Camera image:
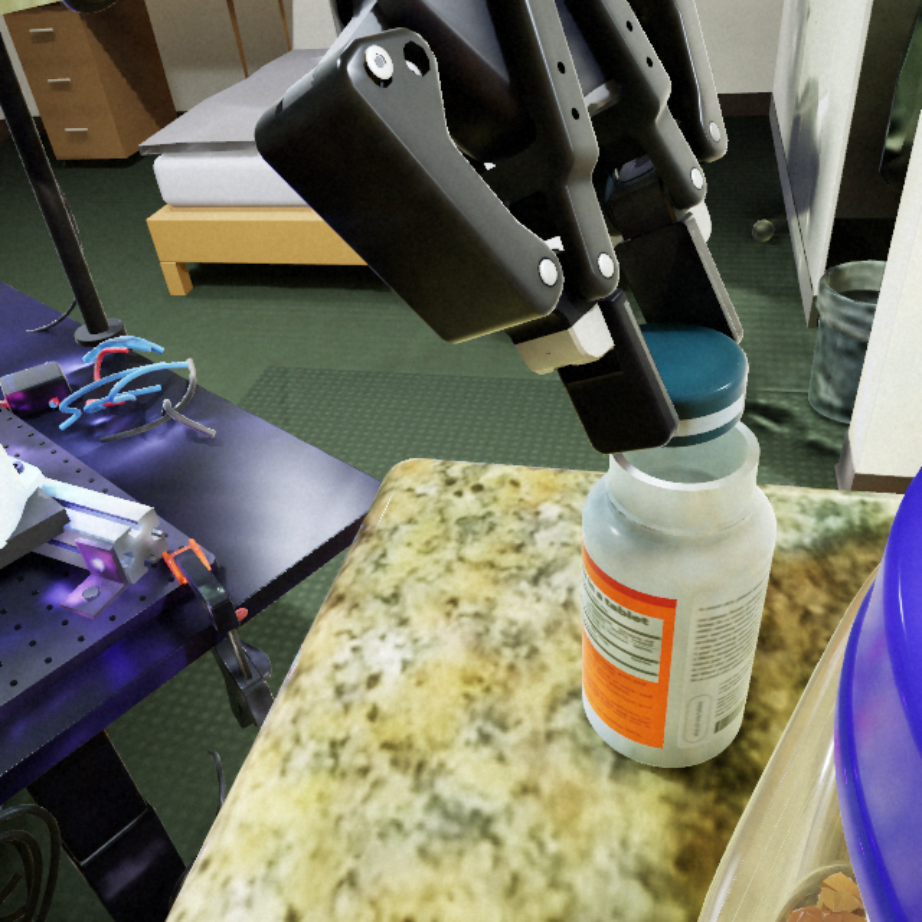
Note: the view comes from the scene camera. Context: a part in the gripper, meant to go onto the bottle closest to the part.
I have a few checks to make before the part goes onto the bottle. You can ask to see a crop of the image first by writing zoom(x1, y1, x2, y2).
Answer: zoom(500, 280, 860, 640)
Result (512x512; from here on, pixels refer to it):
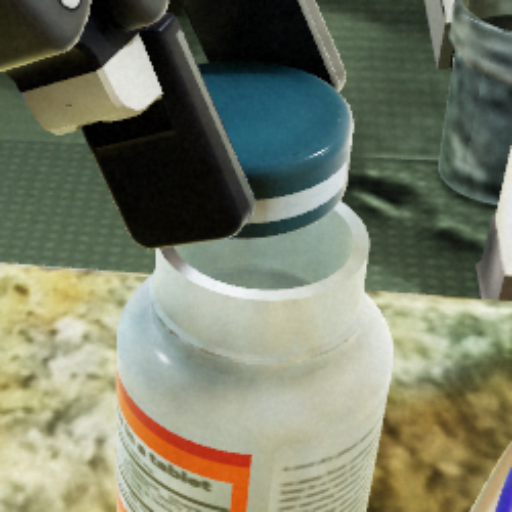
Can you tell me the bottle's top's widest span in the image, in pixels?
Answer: 213 px
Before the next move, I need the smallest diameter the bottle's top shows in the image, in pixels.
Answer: 122 px
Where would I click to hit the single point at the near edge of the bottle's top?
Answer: (257, 300)
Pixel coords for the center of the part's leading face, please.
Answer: (233, 177)
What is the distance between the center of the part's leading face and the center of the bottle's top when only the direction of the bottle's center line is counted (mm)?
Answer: 5.1 mm
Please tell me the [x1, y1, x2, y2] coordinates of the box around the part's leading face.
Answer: [125, 121, 346, 240]
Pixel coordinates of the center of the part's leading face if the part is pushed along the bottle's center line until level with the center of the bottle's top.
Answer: (232, 200)
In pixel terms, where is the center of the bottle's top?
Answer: (260, 234)
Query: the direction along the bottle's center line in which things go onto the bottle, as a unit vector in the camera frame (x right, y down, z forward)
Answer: [0.09, 0.80, 0.60]
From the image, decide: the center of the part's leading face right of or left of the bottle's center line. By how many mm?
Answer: left, 5.4 mm
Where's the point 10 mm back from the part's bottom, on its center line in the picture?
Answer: (235, 129)
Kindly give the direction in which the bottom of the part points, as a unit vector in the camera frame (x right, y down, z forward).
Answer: [0.10, 0.80, 0.60]
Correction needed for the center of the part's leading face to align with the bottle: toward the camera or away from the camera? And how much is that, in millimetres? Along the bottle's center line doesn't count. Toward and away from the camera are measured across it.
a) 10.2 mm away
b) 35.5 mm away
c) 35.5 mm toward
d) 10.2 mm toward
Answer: d
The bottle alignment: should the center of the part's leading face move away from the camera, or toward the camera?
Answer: toward
